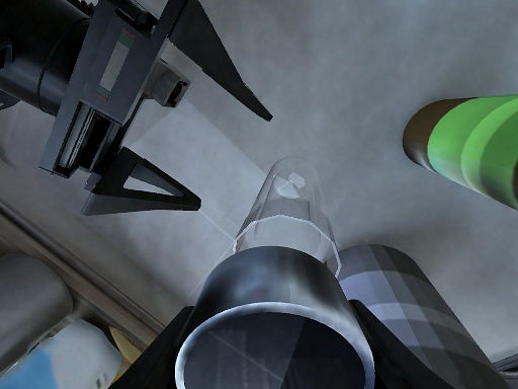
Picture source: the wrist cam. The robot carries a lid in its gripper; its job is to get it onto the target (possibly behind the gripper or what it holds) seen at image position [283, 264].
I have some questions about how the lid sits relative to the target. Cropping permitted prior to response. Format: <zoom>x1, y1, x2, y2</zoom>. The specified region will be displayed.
<zoom>150, 139, 400, 389</zoom>
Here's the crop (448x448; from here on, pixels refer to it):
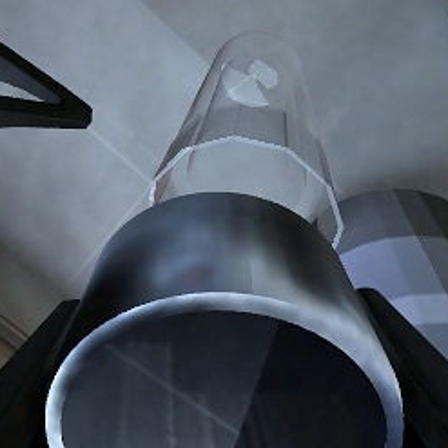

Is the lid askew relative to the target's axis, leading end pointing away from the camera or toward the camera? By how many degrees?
away, 6 degrees

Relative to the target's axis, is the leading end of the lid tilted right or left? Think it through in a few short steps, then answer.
Leading end at (218, 308)
30 mm back along its center line: (221, 436)
If it were straight, that would be at (197, 443)
The difference has a component of 22.4 px right
At about 5.53 px/mm, that's 22.4 / 5.53 = 4.1 mm
Its rear end leans asin(4.1 / 30) = 8° that way, so its leading end points left
Answer: left

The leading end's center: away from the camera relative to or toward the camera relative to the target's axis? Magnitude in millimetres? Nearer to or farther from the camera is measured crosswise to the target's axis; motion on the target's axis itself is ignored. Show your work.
Leading end at (218, 308), target at (239, 224)
Gap along the axis ≈ 24.9 mm
Pushed straight on, it lands at (228, 241)
Its miss has a component of 18.8 px away from the camera
Scale that way ≈ 2.61 px/mm
Offset = 18.8 / 2.61 = 7.2 mm
Answer: away, 7.2 mm

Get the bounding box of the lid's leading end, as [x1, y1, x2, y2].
[89, 191, 349, 405]

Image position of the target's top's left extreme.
(145, 208)

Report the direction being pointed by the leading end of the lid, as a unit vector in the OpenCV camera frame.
[0.04, -0.27, 0.96]
